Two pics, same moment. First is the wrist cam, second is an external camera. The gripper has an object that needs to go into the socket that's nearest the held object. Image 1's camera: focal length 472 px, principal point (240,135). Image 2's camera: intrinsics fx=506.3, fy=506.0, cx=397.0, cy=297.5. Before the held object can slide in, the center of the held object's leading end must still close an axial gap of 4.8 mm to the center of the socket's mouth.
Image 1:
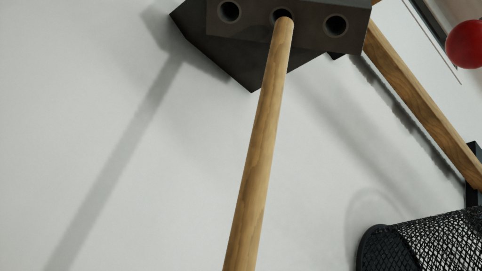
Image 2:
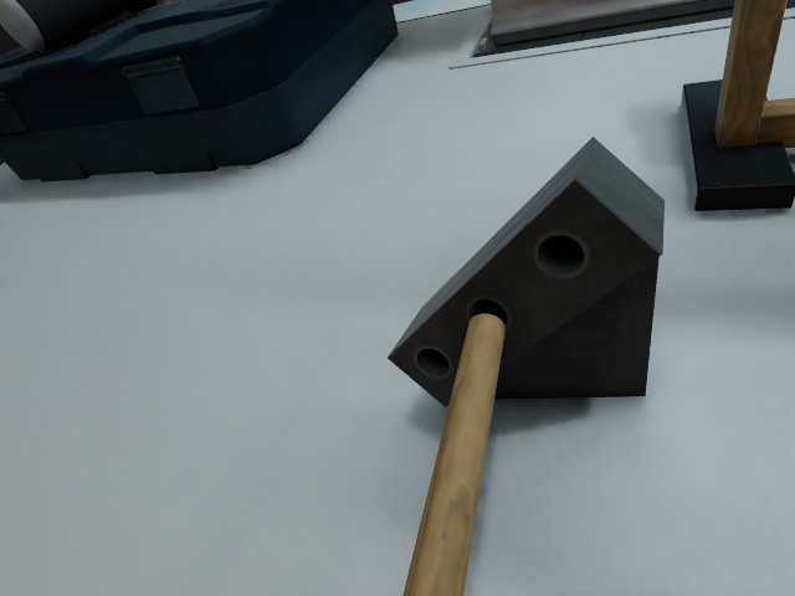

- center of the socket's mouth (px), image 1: (281,18)
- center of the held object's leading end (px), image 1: (284,23)
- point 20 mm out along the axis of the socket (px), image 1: (276,36)
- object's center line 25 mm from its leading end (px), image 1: (278,57)
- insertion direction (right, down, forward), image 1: [0.18, -0.56, 0.81]
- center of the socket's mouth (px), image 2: (488,316)
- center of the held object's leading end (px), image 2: (487,324)
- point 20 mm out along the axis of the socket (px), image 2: (460,371)
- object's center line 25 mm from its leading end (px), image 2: (469,412)
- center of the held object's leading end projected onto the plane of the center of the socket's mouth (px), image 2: (493,312)
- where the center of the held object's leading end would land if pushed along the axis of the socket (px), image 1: (285,19)
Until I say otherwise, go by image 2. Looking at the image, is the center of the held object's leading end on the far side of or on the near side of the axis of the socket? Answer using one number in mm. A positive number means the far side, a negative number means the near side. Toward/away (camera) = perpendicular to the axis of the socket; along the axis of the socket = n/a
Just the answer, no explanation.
-1.6
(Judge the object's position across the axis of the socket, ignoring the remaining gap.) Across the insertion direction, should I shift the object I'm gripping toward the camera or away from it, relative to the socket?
I should shift it away from the camera.
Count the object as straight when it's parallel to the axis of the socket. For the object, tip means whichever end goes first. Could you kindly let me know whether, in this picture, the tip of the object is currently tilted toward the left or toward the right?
The tip is tilted toward the left.
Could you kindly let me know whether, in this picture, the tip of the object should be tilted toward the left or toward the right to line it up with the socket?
The tip should be tilted toward the right.
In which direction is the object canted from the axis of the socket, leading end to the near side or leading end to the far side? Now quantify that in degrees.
2° to the near side
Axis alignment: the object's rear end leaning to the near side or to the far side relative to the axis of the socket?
far side
